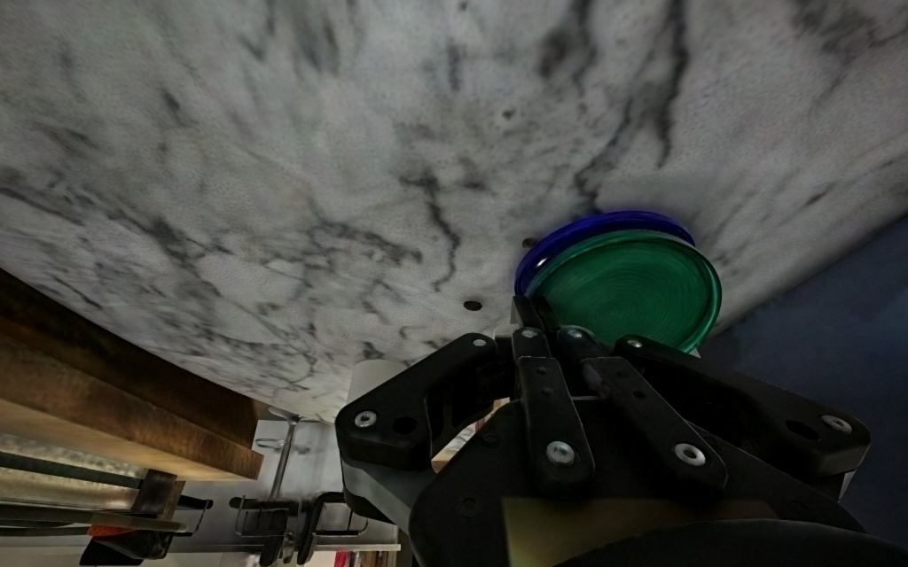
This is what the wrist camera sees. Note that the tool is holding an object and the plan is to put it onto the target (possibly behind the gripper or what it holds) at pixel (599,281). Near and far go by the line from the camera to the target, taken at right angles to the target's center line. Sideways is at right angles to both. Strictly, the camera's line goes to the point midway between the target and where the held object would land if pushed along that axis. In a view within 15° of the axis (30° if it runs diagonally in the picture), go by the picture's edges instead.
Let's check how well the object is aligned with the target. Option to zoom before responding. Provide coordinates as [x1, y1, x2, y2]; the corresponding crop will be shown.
[480, 100, 790, 410]
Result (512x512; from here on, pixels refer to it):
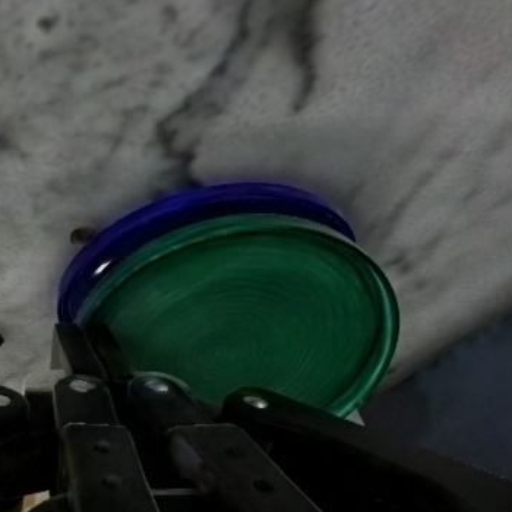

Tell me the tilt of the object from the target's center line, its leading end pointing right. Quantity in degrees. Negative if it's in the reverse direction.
-3

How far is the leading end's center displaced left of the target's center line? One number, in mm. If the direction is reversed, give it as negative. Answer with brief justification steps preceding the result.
Leading end at (216, 348), target at (198, 299)
Gap along the axis ≈ 19.1 mm
Pushed straight on, it lands at (199, 297)
Its miss has a component of 2.2 px right
Scale that way ≈ 3.43 px/mm
Offset = 2.2 / 3.43 = 0.6 mm
Final answer: -0.6

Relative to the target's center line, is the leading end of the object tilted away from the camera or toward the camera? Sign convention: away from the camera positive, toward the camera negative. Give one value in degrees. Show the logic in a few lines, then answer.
If it were straight, the object would be seen about 61° from end-on
It's seen about 42° from end-on
Its tail end leans 61 - 42 = 19° toward the camera, so its leading end points away from the camera
Final answer: 19

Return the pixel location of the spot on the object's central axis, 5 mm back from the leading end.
(221, 359)

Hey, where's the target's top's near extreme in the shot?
(168, 208)

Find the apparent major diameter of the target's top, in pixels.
308 px

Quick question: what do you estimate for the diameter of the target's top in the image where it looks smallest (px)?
161 px

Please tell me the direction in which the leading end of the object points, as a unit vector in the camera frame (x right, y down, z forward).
[0.10, -0.57, 0.82]
